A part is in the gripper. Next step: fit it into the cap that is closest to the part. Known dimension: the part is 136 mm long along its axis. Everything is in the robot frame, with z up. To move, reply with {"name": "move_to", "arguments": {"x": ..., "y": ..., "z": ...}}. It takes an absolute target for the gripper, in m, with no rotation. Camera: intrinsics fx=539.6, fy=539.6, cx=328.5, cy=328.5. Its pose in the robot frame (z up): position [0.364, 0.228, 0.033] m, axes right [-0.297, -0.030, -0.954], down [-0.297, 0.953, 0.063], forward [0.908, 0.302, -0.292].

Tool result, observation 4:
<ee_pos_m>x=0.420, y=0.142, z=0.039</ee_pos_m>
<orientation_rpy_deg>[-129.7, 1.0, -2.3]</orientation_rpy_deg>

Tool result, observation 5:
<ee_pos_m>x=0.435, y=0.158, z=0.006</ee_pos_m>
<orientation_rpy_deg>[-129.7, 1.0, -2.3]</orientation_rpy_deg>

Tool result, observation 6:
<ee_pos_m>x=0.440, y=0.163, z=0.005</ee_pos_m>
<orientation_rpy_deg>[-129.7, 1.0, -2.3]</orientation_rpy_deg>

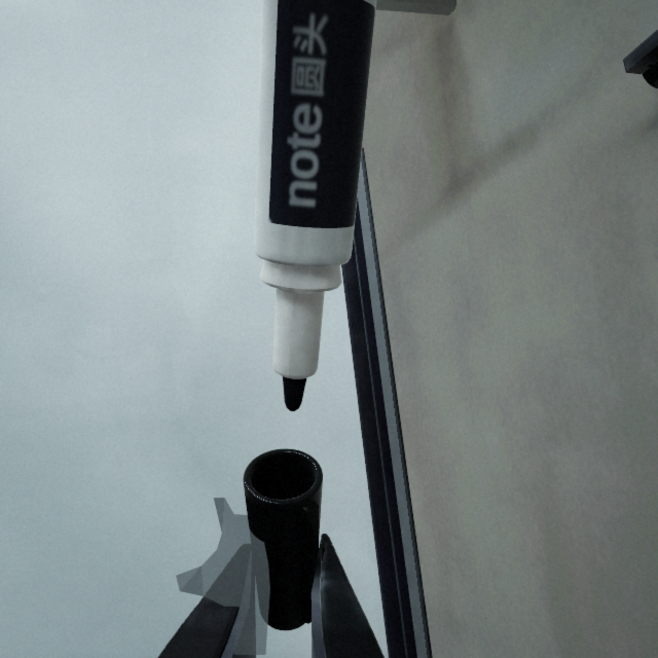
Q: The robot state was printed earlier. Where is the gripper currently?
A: x=0.440, y=0.163, z=0.005
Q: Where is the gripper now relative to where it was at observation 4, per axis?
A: x=0.020, y=0.021, z=-0.034
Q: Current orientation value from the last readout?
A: [-129.7, 1.0, -2.3]
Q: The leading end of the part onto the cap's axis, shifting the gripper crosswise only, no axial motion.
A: {"name": "move_to", "arguments": {"x": 0.440, "y": 0.163, "z": 0.007}}
